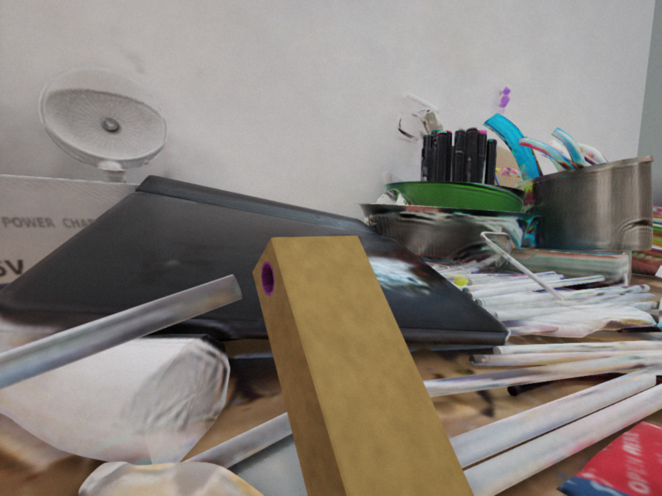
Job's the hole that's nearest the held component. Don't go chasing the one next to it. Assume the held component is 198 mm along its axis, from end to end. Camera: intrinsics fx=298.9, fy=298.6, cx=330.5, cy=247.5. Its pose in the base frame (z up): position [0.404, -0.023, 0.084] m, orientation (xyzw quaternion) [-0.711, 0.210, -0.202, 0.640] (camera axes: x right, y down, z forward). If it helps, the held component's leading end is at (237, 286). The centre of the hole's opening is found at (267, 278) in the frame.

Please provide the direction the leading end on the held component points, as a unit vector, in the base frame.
[0.96, -0.06, 0.26]

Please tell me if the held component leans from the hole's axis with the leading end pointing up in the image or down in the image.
up

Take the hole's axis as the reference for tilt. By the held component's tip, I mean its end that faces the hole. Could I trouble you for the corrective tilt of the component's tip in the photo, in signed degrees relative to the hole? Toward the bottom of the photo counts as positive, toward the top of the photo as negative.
+13.9°

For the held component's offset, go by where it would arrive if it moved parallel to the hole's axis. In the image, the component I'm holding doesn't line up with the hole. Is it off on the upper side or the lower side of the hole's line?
lower

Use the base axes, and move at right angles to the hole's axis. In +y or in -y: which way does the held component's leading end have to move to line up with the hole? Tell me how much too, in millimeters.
4.8 mm -y

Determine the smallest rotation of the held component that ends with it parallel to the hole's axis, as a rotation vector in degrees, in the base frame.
[0, 15, 3]

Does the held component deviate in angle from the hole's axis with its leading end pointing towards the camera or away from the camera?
towards

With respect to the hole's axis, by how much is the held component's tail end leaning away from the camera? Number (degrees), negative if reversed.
+6.8

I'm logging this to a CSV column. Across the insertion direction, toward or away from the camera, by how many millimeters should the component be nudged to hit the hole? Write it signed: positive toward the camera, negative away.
5.1

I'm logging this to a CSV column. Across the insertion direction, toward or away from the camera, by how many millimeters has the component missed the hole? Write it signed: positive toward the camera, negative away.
-5.1

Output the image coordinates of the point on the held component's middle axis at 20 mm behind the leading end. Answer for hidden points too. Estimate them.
(155, 315)

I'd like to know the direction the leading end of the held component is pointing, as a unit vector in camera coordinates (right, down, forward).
[0.84, -0.29, 0.46]

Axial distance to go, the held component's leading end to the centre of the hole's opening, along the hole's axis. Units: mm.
6.7 mm

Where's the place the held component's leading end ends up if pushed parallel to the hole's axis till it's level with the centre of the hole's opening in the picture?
(261, 283)
